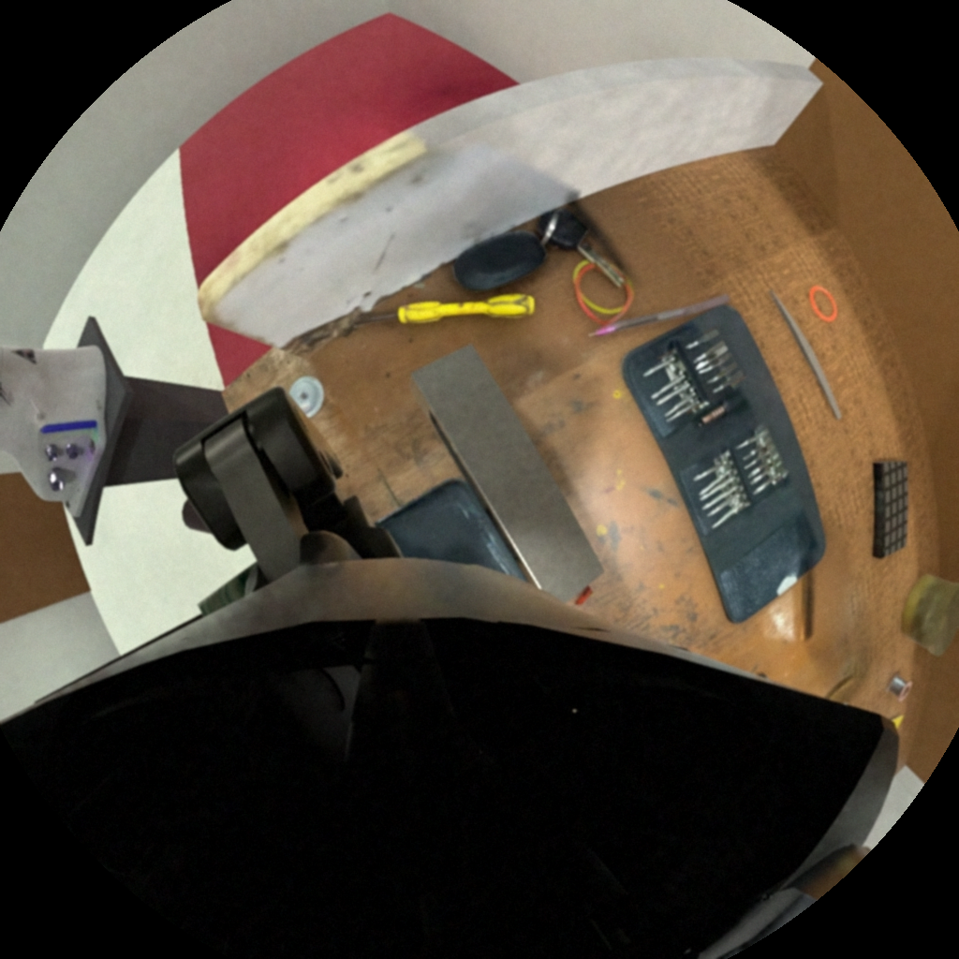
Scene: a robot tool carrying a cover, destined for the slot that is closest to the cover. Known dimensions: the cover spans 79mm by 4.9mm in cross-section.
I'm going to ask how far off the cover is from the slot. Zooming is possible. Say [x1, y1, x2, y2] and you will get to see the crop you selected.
[290, 230, 760, 700]
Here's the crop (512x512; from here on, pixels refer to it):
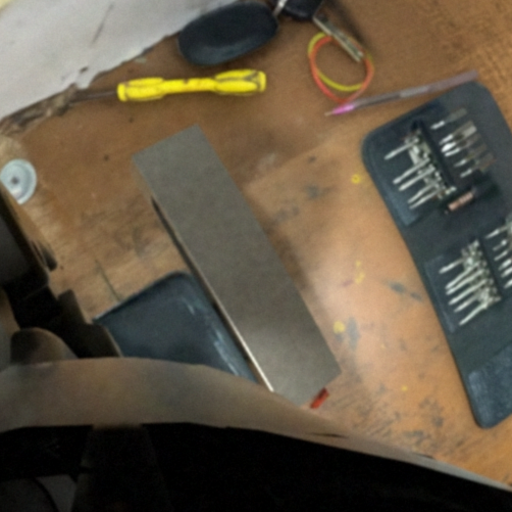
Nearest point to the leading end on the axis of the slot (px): [193, 285]

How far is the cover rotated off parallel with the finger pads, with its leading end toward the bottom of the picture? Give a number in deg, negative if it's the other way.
-1.0
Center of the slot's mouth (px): [199, 281]
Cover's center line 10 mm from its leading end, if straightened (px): [214, 356]
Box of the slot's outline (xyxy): [151, 198, 252, 363]

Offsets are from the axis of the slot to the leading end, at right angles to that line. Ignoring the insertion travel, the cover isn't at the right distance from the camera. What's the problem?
It's too close to the camera.

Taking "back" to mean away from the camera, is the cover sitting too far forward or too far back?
too far forward
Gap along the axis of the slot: 3.6 mm
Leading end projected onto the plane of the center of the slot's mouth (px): [240, 339]
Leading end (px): [233, 343]
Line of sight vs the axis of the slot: 76.9°

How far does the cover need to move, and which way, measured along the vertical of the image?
30.1 mm toward the top

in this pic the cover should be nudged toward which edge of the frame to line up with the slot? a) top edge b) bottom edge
a
